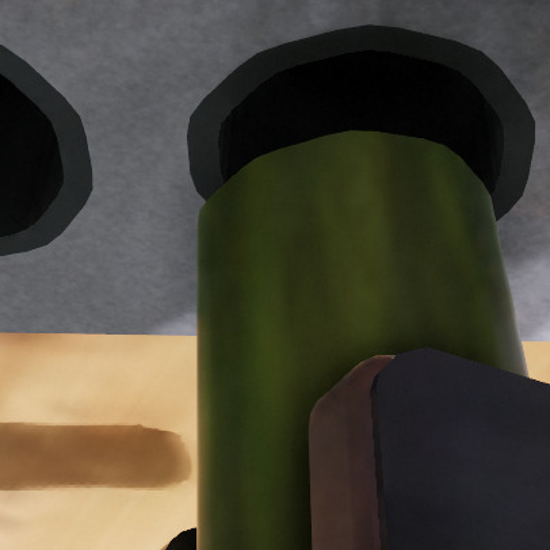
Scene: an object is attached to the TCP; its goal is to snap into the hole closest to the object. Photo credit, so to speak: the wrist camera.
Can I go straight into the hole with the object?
Not yet. Tilt the object's tail end 5 deg to the left, pivoting on its leading end. Move the object 1.6 mm to the right. Then slide it straight in.
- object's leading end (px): x=347, y=232
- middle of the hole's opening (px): x=363, y=157
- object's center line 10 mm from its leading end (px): x=357, y=324
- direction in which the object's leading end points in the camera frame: [-0.06, -0.71, 0.71]
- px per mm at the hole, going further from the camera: 7.1
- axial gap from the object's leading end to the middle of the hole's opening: 9.4 mm
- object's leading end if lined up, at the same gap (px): x=364, y=233
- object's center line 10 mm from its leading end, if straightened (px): x=347, y=323
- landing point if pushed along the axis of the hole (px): x=347, y=157
